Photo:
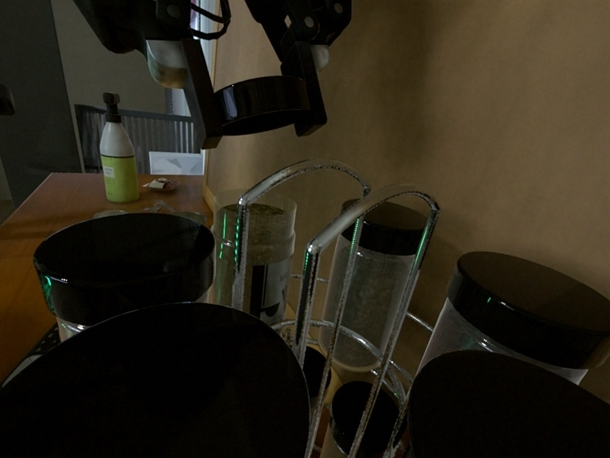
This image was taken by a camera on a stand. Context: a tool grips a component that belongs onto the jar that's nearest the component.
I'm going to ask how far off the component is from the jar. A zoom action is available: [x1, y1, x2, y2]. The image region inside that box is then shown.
[160, 80, 380, 300]
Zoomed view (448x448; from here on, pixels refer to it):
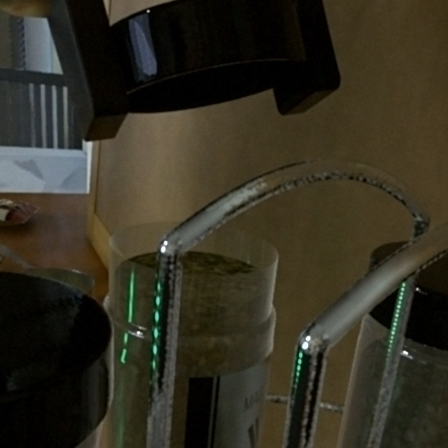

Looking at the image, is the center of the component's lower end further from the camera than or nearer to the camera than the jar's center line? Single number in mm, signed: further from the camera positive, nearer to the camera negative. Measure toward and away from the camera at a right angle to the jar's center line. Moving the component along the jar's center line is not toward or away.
6.5

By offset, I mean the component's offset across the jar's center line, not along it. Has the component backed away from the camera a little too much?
Yes

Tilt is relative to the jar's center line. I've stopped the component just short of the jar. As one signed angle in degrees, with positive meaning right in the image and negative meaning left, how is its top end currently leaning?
-18°

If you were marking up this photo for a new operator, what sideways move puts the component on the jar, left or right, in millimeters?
Left, 1.0 mm

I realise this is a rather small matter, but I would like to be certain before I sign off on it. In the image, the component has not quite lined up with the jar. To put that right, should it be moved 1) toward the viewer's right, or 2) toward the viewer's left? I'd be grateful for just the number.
2

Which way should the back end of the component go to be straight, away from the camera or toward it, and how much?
Toward the camera, 14 degrees.

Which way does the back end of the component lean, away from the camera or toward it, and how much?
Away from the camera, 14 degrees.

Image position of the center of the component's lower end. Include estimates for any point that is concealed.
(211, 89)

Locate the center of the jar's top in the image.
(194, 275)

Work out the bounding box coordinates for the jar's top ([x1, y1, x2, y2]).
[115, 250, 268, 306]

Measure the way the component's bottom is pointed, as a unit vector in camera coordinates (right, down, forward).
[0.21, 0.96, 0.20]

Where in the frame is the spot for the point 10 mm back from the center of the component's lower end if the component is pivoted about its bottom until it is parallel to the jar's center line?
(215, 41)
